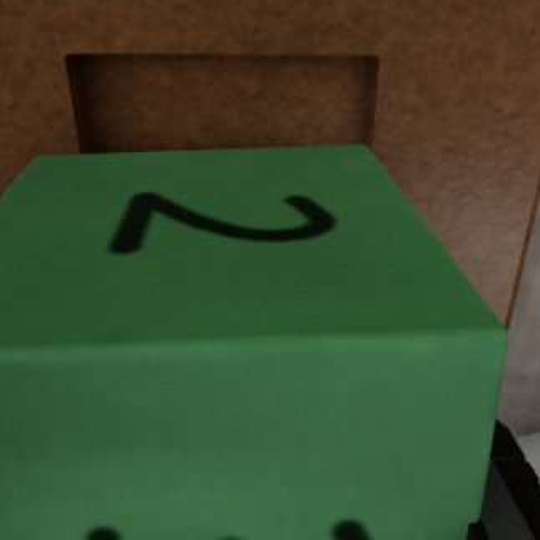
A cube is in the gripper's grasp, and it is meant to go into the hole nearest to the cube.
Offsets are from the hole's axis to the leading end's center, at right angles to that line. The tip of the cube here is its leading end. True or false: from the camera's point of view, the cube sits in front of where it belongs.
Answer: False
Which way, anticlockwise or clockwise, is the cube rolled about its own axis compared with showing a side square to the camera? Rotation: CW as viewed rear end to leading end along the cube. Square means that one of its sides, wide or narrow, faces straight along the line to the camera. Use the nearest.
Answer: anticlockwise
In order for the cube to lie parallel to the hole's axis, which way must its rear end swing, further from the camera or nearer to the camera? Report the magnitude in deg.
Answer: further, 8.0°
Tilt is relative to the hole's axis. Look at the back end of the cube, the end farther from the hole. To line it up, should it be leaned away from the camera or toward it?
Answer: Away
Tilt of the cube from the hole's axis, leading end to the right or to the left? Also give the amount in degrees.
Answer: left, 5.6°
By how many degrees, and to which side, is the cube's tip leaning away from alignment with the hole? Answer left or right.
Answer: 5.6 degrees, left
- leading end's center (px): (209, 292)
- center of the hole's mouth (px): (224, 194)
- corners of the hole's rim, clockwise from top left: (64, 53), (380, 54), (358, 311), (103, 301)
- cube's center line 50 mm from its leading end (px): (205, 470)
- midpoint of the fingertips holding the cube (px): (206, 433)
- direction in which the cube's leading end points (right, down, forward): [-0.03, -0.38, 0.92]
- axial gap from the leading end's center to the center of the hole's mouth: 26.0 mm
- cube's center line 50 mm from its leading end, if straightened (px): (163, 496)
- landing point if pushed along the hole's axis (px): (223, 230)
